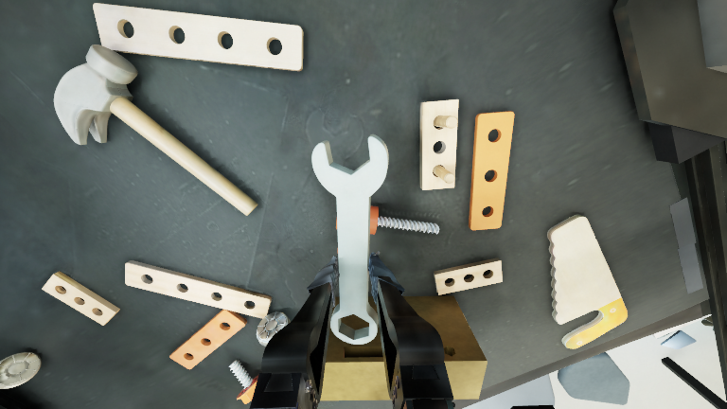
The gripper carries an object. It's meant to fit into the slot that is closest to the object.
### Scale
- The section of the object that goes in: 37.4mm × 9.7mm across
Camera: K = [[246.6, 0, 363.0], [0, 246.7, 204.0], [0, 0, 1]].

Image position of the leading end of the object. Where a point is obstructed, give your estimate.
(354, 339)

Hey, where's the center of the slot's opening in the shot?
(365, 351)

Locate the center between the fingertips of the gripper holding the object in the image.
(353, 257)

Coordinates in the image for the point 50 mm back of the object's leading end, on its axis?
(354, 291)

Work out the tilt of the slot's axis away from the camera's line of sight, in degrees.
39°

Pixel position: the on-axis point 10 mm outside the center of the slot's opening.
(365, 343)

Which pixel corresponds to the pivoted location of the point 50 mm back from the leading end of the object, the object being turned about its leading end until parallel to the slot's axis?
(353, 289)

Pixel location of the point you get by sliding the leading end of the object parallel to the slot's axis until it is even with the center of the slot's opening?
(355, 357)

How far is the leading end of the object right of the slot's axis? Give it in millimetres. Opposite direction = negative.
-9.0

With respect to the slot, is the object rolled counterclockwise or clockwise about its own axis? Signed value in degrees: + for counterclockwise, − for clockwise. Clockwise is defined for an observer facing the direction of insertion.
-9

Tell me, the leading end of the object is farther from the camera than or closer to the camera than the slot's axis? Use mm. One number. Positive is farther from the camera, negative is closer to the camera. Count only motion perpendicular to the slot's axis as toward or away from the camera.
-5.1

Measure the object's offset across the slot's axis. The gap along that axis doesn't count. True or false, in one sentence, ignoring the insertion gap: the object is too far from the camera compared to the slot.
False, it is not too far from the camera.

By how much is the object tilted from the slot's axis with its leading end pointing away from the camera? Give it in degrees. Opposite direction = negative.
+3

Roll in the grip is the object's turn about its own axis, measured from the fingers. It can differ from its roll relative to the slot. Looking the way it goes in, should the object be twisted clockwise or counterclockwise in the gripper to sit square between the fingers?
It should be twisted counterclockwise in the gripper.

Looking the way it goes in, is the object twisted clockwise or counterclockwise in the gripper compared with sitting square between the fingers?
It's twisted clockwise in the gripper.

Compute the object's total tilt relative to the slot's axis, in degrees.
3°
